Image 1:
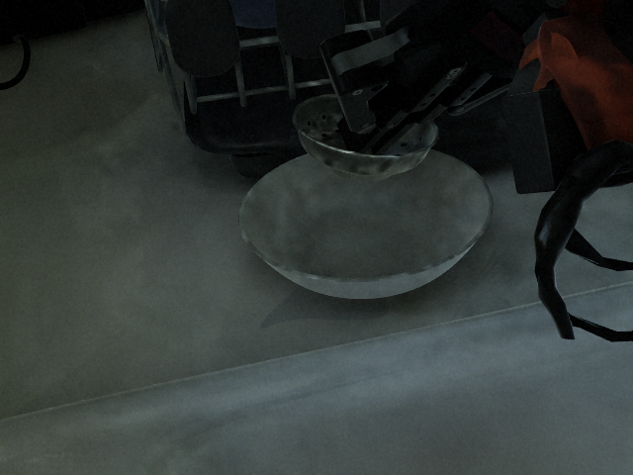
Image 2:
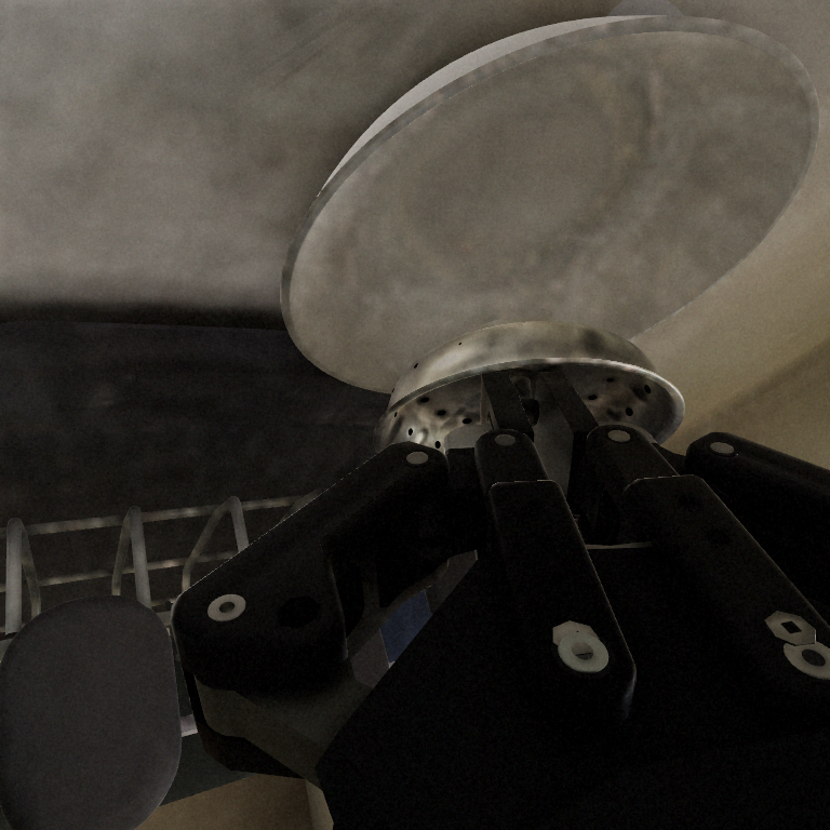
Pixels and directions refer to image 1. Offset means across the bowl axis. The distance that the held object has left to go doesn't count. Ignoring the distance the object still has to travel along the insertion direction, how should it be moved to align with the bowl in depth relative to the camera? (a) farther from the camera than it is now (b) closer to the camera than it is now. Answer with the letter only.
b
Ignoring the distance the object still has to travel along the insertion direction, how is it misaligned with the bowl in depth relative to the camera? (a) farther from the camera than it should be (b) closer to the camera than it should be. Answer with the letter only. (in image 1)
a
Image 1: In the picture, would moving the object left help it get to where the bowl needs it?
No
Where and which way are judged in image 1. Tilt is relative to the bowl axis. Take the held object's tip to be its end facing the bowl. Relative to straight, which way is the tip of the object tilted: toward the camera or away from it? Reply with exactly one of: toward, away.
toward
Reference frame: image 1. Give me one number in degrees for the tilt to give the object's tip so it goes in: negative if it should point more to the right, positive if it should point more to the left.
-12°
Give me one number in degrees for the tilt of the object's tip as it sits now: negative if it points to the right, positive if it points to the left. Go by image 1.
+12°
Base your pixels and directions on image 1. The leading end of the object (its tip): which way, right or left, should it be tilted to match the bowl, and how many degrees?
Right, 12°
